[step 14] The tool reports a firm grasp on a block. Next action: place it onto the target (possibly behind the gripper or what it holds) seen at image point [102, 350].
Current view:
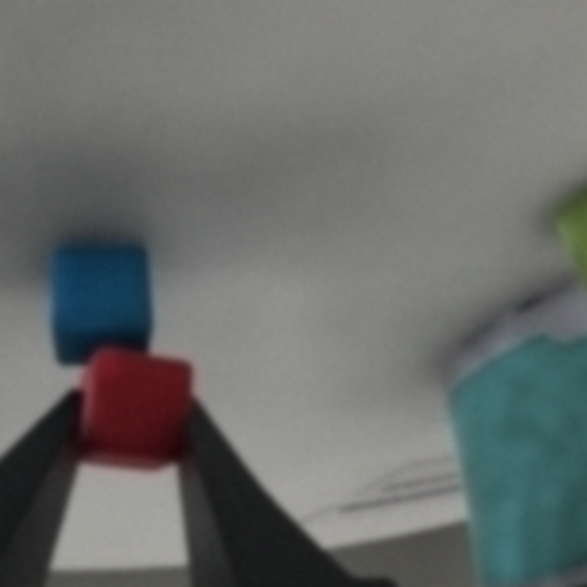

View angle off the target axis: 65°
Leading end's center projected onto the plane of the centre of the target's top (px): [133, 349]
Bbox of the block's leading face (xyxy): [80, 343, 195, 384]

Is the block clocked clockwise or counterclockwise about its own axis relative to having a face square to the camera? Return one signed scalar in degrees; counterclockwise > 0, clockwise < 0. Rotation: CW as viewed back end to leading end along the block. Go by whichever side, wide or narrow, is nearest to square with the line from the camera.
-14
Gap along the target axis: 4.8 mm

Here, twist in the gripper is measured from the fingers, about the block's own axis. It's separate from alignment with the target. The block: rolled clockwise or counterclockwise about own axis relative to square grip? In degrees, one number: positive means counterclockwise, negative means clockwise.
-15

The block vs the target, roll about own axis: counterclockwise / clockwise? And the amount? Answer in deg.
Clockwise, 13°

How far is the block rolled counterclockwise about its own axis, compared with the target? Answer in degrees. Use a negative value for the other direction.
-13

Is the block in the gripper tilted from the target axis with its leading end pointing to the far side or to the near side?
Near side

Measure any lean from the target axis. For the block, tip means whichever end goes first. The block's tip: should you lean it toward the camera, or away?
away
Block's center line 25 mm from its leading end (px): [127, 459]
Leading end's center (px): [134, 366]
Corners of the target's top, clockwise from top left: [51, 330], [153, 328], [146, 367], [57, 369]
